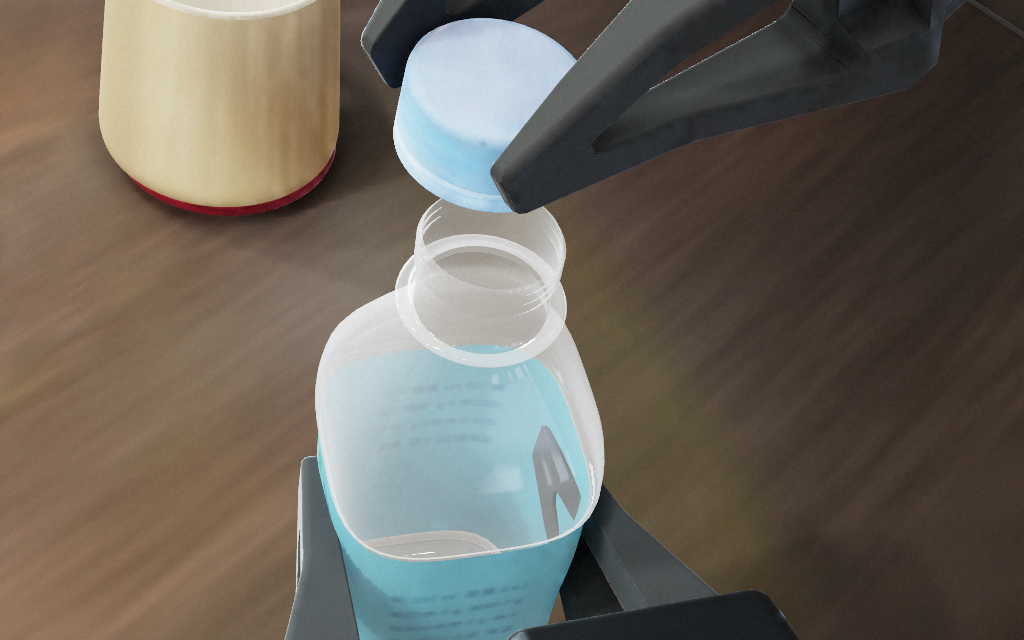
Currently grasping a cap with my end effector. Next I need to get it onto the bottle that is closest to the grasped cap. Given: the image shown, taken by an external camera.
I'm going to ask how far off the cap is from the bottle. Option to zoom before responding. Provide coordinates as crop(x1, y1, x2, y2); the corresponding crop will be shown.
crop(320, 20, 730, 430)
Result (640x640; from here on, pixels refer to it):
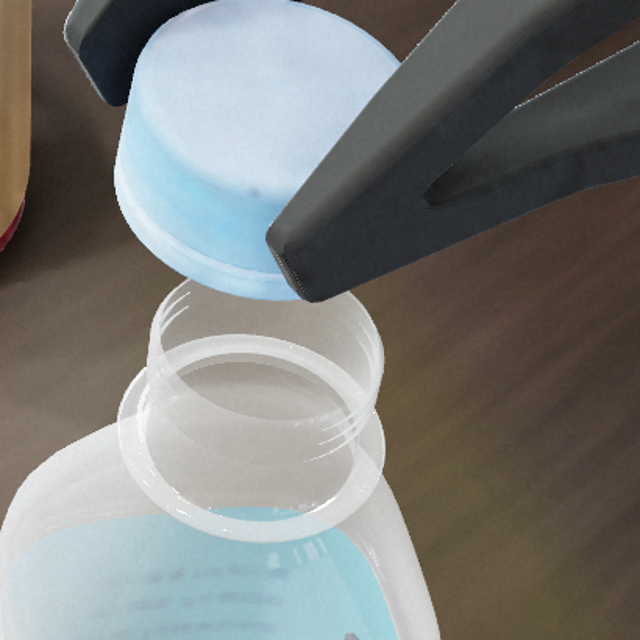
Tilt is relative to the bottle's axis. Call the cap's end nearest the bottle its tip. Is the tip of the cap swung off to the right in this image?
No.
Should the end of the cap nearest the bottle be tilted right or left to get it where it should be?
right
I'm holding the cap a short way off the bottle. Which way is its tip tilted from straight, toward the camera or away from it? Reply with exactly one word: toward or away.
away
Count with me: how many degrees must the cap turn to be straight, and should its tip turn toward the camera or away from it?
2.1 degrees, toward the camera.
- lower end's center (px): [255, 197]
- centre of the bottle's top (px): [270, 339]
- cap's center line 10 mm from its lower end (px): [272, 129]
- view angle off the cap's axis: 46.2°
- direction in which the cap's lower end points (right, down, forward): [-0.20, 0.61, 0.77]
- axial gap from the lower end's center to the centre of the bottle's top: 20.2 mm
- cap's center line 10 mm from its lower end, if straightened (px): [267, 126]
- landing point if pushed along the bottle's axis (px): [231, 327]
